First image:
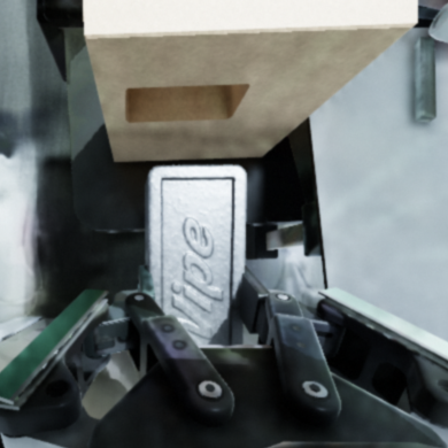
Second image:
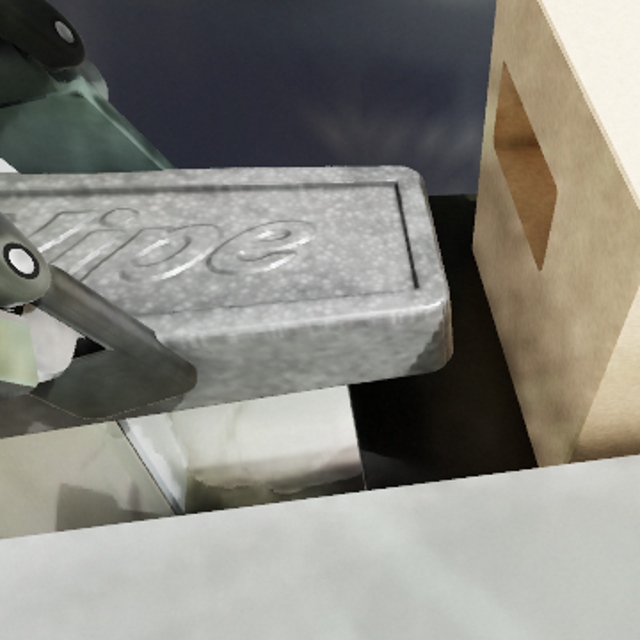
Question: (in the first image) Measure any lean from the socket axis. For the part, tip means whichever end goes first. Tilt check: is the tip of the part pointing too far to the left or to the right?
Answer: right
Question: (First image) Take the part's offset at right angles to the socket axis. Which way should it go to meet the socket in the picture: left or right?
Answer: Left
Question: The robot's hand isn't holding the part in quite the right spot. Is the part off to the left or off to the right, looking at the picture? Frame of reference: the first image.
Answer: It's off to the right.
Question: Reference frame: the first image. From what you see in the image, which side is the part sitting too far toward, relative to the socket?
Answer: The right
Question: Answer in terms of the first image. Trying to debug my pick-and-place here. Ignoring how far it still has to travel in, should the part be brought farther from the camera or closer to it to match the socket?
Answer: Closer
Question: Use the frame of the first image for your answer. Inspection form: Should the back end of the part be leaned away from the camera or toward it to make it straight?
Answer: The back end should be leaned 2° toward the camera.
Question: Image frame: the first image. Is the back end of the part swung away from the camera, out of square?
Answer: Yes
